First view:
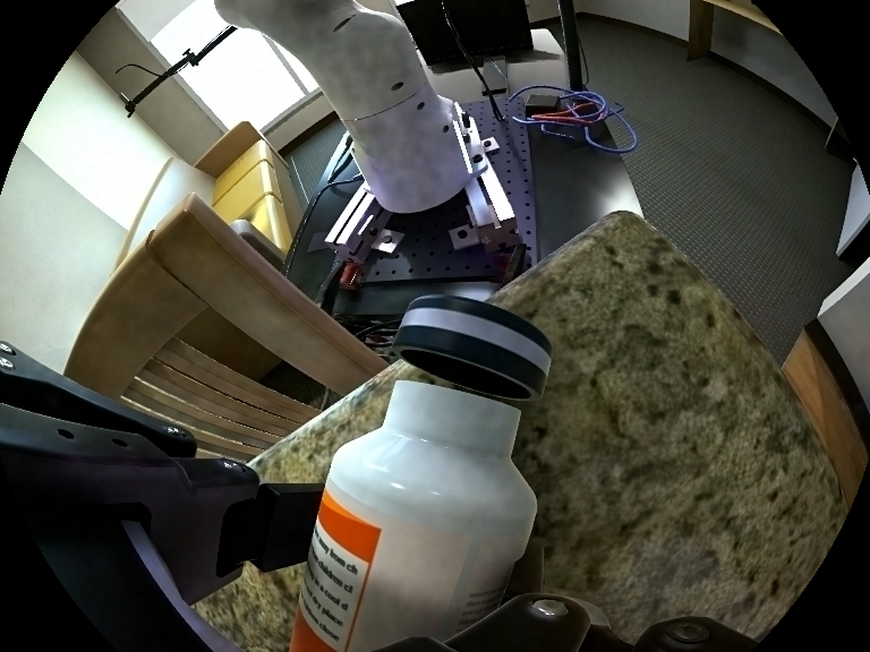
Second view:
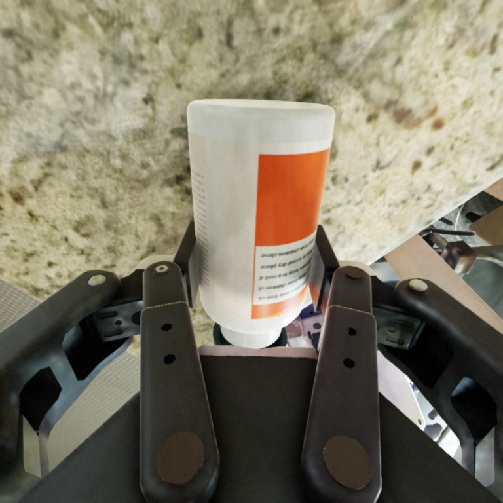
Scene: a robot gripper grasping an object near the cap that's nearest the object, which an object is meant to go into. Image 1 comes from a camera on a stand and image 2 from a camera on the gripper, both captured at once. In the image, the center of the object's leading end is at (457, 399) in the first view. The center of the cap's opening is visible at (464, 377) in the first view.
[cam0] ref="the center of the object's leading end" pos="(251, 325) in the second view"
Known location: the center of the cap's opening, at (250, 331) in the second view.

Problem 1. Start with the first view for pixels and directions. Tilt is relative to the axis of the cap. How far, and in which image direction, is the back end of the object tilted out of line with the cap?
5° to the right
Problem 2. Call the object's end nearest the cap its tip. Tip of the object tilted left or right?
Left
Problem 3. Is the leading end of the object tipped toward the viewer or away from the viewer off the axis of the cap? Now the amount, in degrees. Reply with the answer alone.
1° away
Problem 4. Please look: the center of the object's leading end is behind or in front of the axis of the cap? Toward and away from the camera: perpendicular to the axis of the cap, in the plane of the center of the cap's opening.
In front
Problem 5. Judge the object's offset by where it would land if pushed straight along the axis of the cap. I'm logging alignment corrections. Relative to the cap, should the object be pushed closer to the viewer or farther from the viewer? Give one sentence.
It should be pushed farther from the viewer.
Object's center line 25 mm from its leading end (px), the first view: (431, 495)
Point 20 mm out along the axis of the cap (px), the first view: (438, 451)
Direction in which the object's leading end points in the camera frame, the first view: [0.26, -0.92, 0.31]
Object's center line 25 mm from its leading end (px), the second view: (252, 286)
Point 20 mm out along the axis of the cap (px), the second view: (255, 303)
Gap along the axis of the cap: 6.0 mm
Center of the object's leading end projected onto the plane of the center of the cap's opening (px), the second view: (249, 333)
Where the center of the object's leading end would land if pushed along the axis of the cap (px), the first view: (465, 376)
